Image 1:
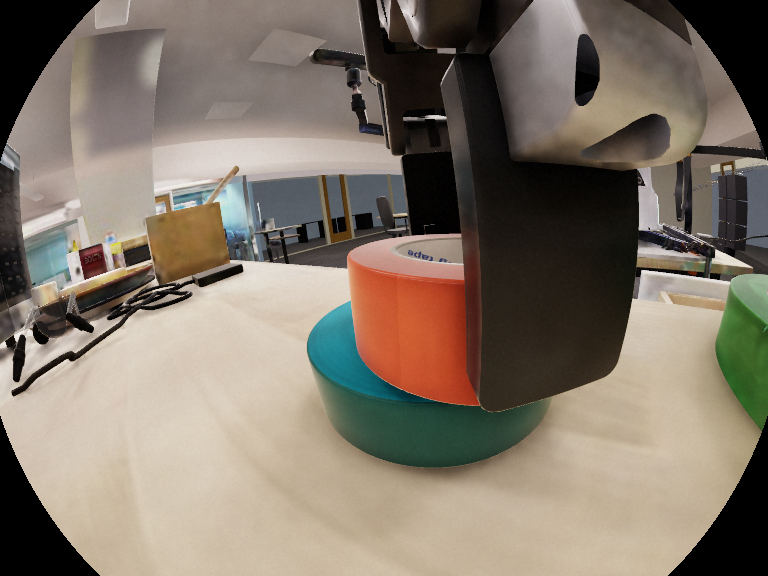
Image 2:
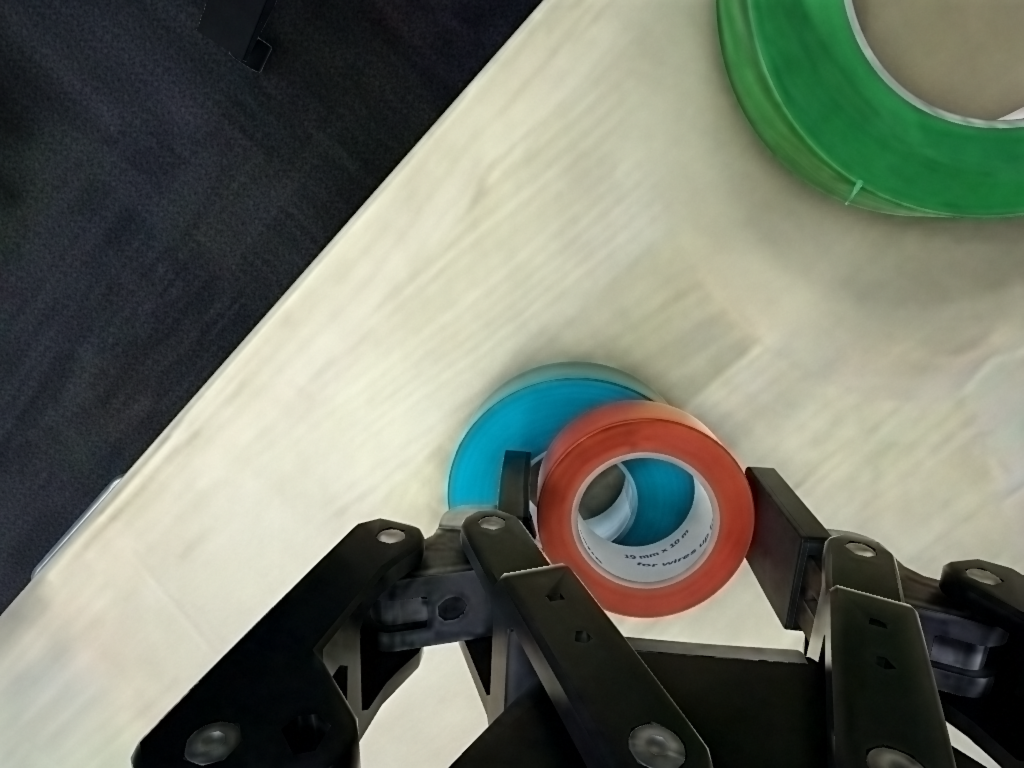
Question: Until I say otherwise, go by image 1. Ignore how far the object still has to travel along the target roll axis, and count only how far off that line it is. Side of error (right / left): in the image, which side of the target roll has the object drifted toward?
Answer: Right
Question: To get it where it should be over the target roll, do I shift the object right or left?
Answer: left
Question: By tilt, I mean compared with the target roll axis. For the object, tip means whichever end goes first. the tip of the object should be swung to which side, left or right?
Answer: right
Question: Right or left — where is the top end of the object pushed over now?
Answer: It is pushed over to the right.
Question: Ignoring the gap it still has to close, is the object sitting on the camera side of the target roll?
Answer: Yes
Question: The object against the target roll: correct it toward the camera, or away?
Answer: away
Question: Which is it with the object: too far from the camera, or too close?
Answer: Too close to the camera, 13.9 mm.
